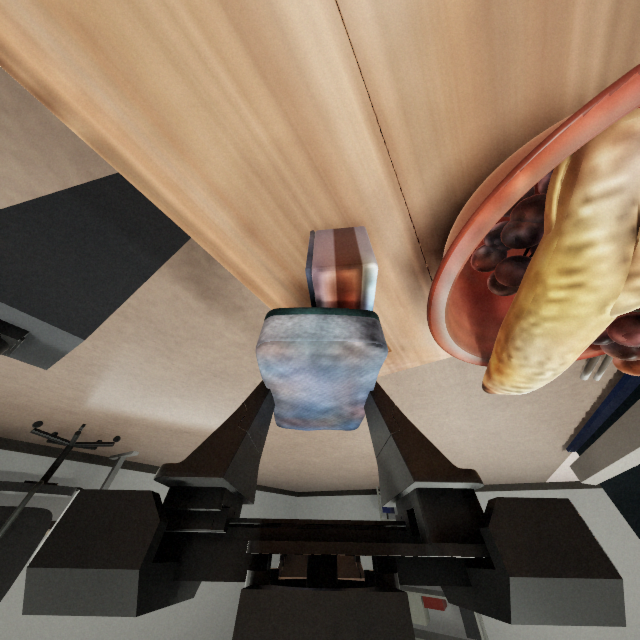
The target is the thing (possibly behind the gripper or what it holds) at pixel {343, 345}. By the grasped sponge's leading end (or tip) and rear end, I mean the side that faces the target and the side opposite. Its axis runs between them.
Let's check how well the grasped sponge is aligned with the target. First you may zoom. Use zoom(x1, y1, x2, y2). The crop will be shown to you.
zoom(180, 200, 460, 480)
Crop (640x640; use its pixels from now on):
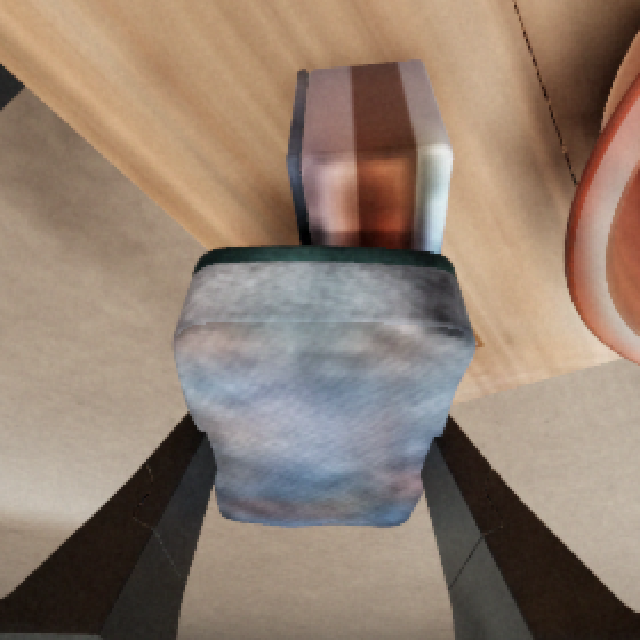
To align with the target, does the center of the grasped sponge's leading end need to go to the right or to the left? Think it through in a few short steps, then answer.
Leading end at (320, 374), target at (374, 332)
Gap along the axis ≈ 14.6 mm
Pushed straight on, it lands at (321, 337)
Its miss has a component of 53.1 px to the left
Scale that way ≈ 2.96 px/mm
Offset = 53.1 / 2.96 = 17.9 mm
Answer: Right
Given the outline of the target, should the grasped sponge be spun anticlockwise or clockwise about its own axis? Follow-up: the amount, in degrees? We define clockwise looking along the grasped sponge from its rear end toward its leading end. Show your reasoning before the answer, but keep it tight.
Across its leading end, its midline runs from (216, 372) to (424, 376)
Matched to the target, that would run from (218, 379) to (425, 369)
So it's rolled about 7° clockwise
Answer: Anticlockwise, 7°
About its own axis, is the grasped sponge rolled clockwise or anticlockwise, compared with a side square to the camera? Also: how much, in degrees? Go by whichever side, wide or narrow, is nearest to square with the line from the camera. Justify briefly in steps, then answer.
Across its leading end, its midline runs from (216, 372) to (424, 376)
Square to the camera, that would run from (216, 372) to (424, 376)
So it's rolled about 0°
Answer: 0°
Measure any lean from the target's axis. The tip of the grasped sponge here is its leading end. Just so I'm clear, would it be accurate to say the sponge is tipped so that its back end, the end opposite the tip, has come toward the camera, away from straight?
Yes
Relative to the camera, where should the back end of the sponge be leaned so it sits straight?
Away from the camera
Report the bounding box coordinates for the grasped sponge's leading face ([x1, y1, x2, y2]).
[186, 239, 459, 457]
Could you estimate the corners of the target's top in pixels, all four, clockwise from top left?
(283, 159), (456, 146), (423, 427), (331, 429)
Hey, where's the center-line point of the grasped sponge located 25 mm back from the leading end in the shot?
(319, 448)
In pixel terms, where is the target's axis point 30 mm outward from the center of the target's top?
(380, 415)
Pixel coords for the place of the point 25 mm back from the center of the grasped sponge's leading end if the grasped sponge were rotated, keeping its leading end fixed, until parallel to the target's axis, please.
(318, 450)
